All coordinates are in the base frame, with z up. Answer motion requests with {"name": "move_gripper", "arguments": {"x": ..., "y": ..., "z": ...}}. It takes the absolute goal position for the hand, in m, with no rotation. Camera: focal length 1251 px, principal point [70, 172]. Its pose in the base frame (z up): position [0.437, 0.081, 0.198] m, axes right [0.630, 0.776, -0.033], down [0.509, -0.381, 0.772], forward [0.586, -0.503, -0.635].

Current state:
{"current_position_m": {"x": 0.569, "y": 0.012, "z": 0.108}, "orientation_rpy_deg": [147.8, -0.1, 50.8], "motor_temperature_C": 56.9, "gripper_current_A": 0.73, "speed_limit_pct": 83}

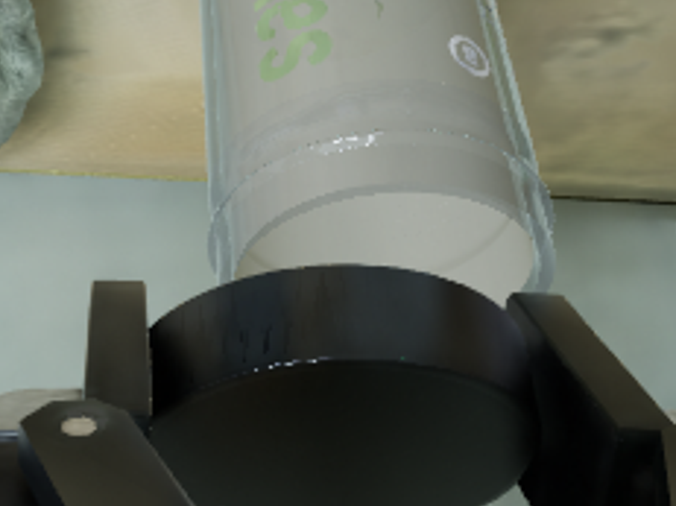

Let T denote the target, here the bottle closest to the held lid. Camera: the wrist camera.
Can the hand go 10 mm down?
{"name": "move_gripper", "arguments": {"x": 0.569, "y": 0.012, "z": 0.098}}
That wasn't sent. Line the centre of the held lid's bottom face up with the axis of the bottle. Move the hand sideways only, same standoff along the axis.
{"name": "move_gripper", "arguments": {"x": 0.577, "y": 0.019, "z": 0.108}}
